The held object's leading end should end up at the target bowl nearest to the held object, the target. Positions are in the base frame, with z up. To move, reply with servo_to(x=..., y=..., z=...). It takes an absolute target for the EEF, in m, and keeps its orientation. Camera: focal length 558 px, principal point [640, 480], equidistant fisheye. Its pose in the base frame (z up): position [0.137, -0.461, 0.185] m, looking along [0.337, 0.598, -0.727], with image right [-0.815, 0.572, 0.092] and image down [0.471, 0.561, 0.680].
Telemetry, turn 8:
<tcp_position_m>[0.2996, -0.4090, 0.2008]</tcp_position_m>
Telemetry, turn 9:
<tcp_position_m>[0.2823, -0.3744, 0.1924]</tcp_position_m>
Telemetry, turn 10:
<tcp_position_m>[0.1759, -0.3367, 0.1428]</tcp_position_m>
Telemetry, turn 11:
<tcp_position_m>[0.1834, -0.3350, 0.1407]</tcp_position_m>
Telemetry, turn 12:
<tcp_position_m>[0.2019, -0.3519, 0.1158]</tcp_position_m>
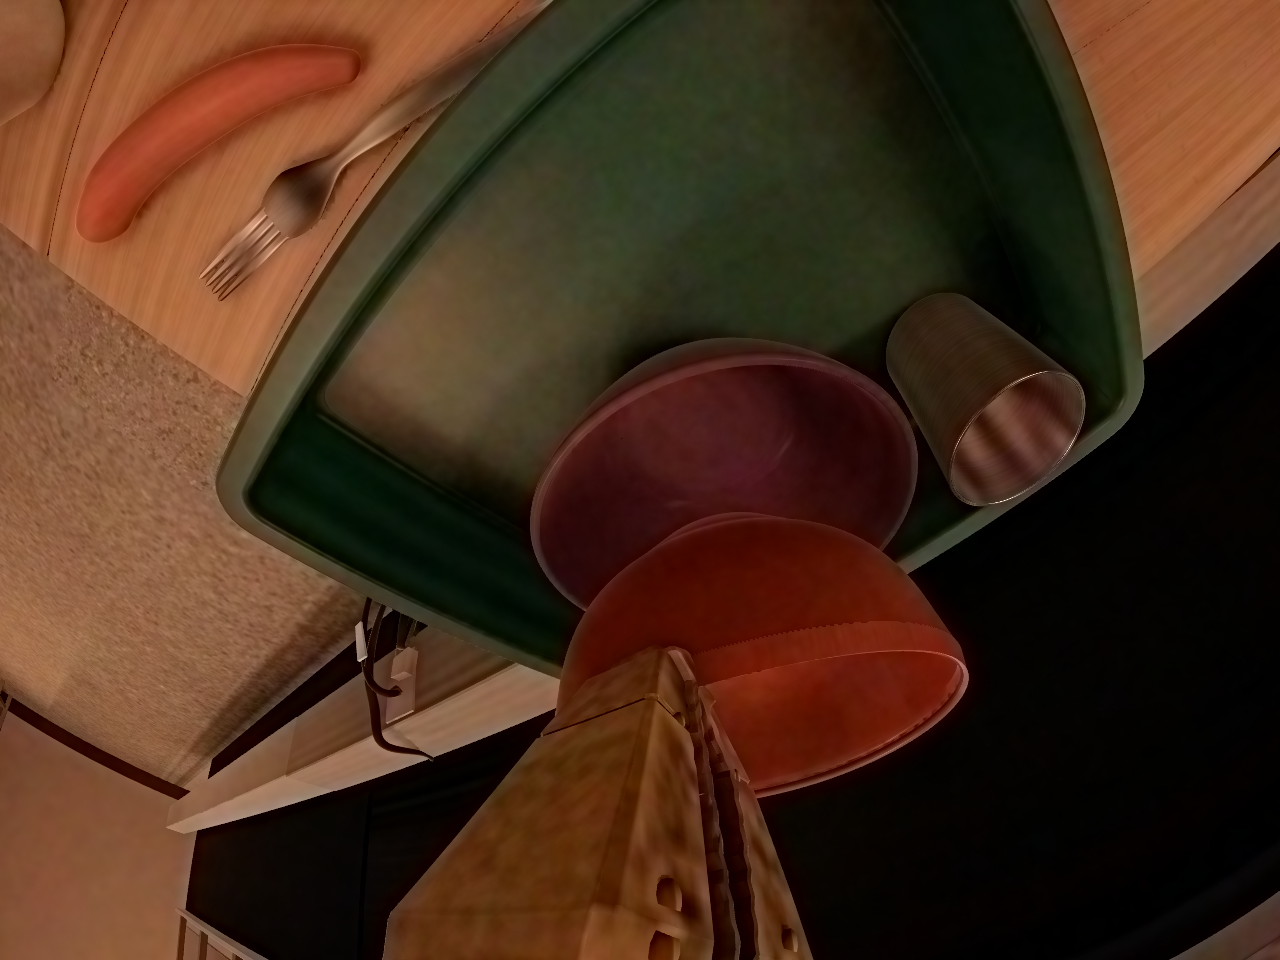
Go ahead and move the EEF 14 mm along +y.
servo_to(x=0.2019, y=-0.3379, z=0.1158)
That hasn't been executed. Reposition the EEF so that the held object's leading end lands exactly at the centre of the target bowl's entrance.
servo_to(x=0.1901, y=-0.3650, z=0.1136)
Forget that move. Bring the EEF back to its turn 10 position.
servo_to(x=0.1759, y=-0.3367, z=0.1428)
